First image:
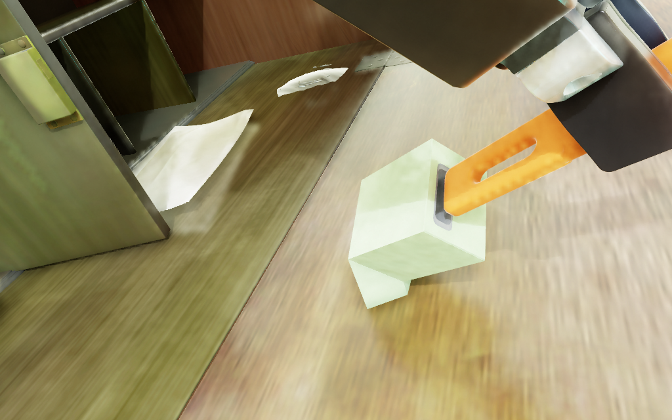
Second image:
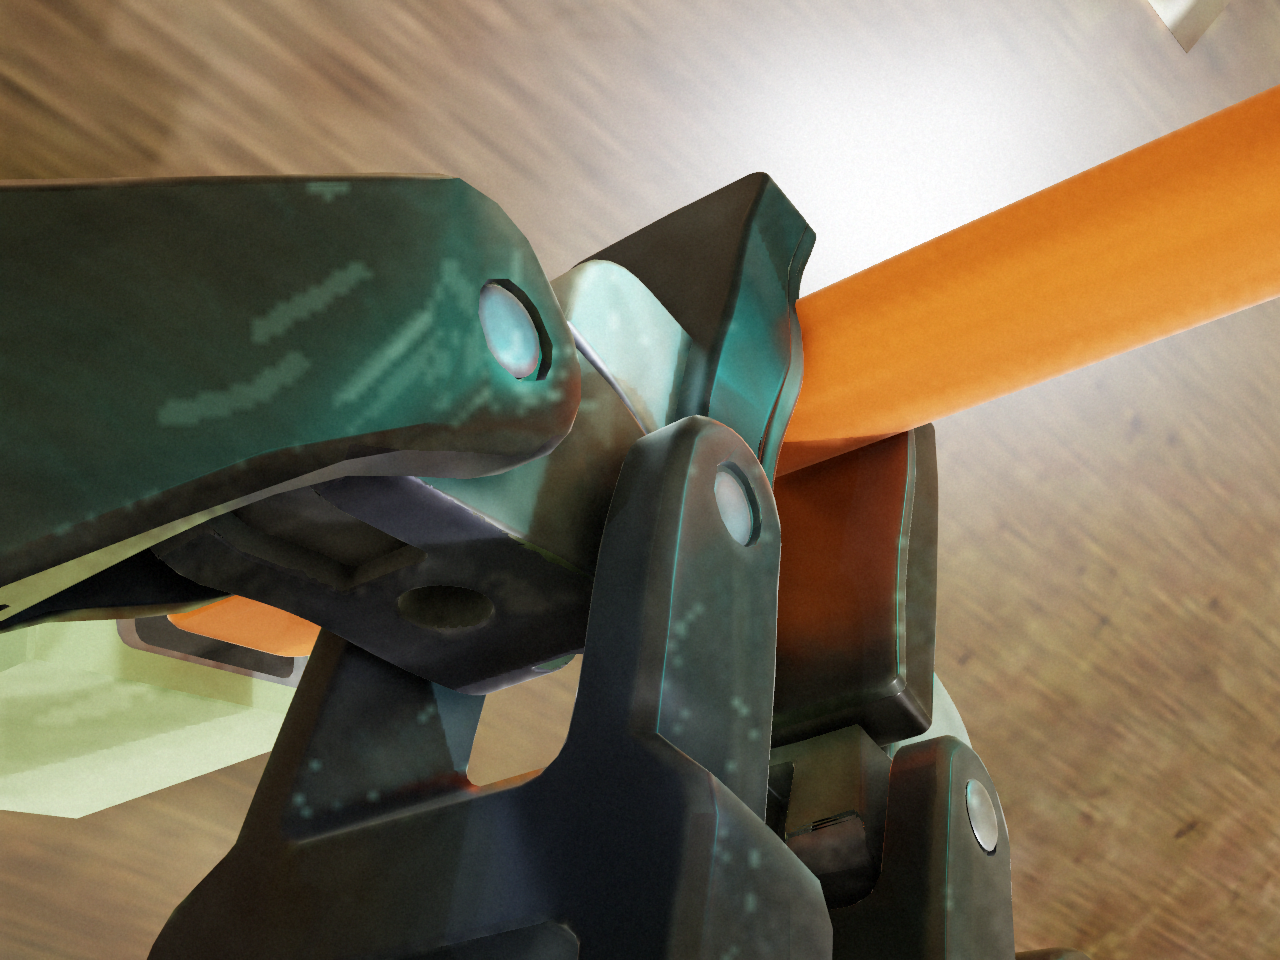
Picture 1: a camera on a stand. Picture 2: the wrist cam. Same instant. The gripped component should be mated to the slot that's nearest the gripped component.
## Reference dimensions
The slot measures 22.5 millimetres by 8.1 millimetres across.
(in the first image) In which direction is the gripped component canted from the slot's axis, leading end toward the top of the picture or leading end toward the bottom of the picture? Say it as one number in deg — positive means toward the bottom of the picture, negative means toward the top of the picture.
4
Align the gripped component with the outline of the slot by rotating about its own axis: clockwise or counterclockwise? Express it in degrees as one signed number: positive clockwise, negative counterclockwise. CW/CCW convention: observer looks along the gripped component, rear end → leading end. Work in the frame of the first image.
-1
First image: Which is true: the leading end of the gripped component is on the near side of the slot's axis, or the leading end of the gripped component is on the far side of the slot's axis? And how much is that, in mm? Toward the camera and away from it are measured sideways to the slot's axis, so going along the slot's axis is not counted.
0.2 mm to the far side
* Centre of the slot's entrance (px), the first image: [444, 196]
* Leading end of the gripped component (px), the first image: [448, 194]
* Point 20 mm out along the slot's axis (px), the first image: [486, 177]
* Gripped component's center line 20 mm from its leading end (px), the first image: [489, 172]
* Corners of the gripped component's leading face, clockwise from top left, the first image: [443, 172], [454, 178], [453, 218], [441, 212]
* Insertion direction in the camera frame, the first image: [-0.54, 0.30, 0.79]
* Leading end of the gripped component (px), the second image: [228, 621]
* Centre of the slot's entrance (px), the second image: [219, 628]
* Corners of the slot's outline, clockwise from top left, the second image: [136, 569], [293, 616], [294, 681], [133, 640]
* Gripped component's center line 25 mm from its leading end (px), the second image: [388, 556]
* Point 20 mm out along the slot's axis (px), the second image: [351, 573]
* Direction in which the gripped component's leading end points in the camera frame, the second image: [-0.81, 0.32, 0.49]
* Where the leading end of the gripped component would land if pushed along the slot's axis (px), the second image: [218, 626]
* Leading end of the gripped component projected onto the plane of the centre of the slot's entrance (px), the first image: [445, 196]
